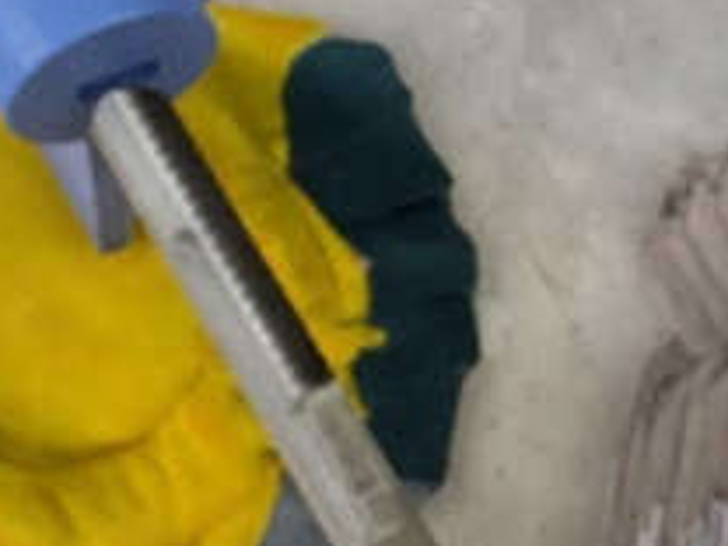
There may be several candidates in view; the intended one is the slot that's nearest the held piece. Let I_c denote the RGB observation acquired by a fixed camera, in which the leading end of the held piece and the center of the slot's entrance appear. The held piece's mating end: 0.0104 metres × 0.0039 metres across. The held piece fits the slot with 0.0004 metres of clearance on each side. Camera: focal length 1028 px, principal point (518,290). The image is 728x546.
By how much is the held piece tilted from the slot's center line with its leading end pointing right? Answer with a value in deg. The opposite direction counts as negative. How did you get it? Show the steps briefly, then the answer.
Leading end at (119,97)
50 mm back along its center line: (306,411)
If it were straight, that would be at (307,413)
The difference has a component of 0.2 px left
At about 7.91 px/mm, that's 0.2 / 7.91 = 0.0 mm
Its back end leans asin(0.0 / 50) = 0° that way
Answer: 0
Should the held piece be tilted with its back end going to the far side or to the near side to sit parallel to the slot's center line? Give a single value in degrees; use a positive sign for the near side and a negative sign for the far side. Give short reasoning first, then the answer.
If it were straight, the held piece would be seen about 66° from end-on
It's seen about 63° from end-on
Its back end leans 66 - 63 = 3° to the near side, so its leading end points to the far side
Answer: -3
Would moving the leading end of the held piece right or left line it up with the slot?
right
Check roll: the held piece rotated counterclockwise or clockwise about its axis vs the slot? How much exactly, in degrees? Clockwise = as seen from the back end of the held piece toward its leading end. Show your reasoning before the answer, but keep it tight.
Across its leading end, its midline runs from (90,105) to (147,90)
Matched to the slot, that would run from (90,108) to (147,87)
So it's rolled about 8° clockwise
Answer: 8° clockwise
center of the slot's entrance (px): (118,81)
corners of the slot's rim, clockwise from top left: (77,87), (158,58), (157,75), (78,104)
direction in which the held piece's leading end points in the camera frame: [-0.53, -0.83, 0.14]
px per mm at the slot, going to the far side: 3.4
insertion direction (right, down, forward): [-0.53, -0.85, 0.09]
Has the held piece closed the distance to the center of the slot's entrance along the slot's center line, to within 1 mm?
yes
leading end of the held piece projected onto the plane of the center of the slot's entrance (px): (116,92)
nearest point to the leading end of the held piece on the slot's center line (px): (121,86)
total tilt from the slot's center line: 3°
